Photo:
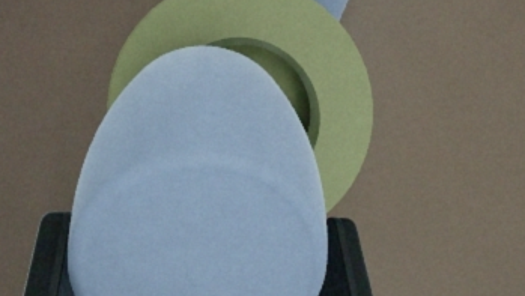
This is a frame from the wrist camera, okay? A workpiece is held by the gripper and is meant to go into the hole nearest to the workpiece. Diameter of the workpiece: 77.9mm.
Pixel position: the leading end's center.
(206, 136)
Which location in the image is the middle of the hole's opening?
(240, 121)
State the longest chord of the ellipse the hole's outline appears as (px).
161 px
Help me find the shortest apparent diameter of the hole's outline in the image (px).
159 px
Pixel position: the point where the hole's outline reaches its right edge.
(320, 121)
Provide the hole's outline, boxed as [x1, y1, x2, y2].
[160, 37, 320, 198]
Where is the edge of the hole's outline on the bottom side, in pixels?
(240, 198)
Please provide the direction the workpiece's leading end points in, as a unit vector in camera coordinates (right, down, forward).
[-0.11, -0.38, 0.92]
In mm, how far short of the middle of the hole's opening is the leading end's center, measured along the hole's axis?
Hard to tell when looking along the axis: about 7 to 28 mm. A look from the side would settle it.
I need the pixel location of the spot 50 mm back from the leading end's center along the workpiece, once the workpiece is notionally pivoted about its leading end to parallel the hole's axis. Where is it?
(187, 157)
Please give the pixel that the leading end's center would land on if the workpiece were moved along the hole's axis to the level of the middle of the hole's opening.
(211, 131)
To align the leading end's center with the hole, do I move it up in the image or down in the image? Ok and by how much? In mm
up, 5 mm
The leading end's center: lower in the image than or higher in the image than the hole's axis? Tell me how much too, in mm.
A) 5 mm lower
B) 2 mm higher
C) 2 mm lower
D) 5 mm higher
A
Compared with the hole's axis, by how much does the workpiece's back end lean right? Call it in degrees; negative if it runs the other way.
6.3
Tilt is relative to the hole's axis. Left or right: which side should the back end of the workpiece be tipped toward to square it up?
Left
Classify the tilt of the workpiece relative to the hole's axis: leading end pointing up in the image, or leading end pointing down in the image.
up
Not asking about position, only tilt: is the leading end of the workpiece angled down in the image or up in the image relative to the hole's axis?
up
